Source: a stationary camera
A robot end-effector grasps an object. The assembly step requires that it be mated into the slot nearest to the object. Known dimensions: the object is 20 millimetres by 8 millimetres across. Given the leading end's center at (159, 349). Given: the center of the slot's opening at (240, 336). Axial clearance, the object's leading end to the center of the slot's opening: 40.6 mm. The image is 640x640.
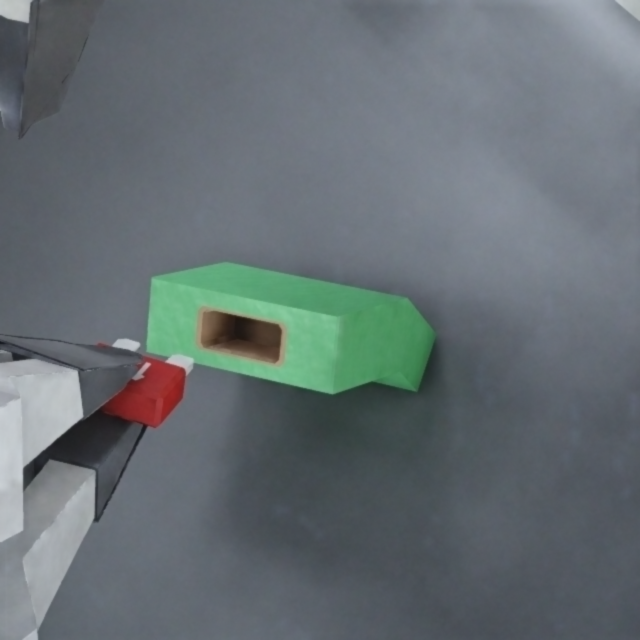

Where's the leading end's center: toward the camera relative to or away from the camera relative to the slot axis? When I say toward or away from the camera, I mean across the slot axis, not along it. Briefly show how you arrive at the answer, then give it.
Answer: Leading end at (159, 349), slot at (240, 336)
Gap along the axis ≈ 40.6 mm
Pushed straight in, it lands at (261, 322)
Its miss has a component of 23.9 px toward the camera
Scale that way ≈ 3.73 px/mm
Offset = 23.9 / 3.73 = 6.4 mm
Answer: toward
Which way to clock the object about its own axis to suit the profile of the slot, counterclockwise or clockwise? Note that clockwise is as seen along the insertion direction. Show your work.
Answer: Across its leading end, its midline runs from (123, 338) to (195, 359)
Matched to the slot, that would run from (123, 344) to (195, 354)
So it's rolled about 9° clockwise
Answer: counterclockwise
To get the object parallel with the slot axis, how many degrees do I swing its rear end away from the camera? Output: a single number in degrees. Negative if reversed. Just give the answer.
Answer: 6
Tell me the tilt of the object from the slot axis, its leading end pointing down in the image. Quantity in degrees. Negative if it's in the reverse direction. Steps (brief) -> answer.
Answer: Leading end at (159, 349)
20 mm back along its center line: (120, 391)
If it were straight, that would be at (102, 364)
The difference has a component of 31.3 px down in the image
At about 5.05 px/mm, that's 31.3 / 5.05 = 6.2 mm
Its rear end leans asin(6.2 / 20) = 18° that way, so its leading end points up in the image
Answer: -18
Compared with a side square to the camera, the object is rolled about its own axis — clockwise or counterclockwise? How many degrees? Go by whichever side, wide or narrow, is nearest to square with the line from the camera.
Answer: counterclockwise, 30 deg
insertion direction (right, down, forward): [0.50, -0.13, 0.86]
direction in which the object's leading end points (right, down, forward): [0.31, -0.41, 0.86]
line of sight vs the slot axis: 33 deg
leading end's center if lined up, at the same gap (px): (137, 363)
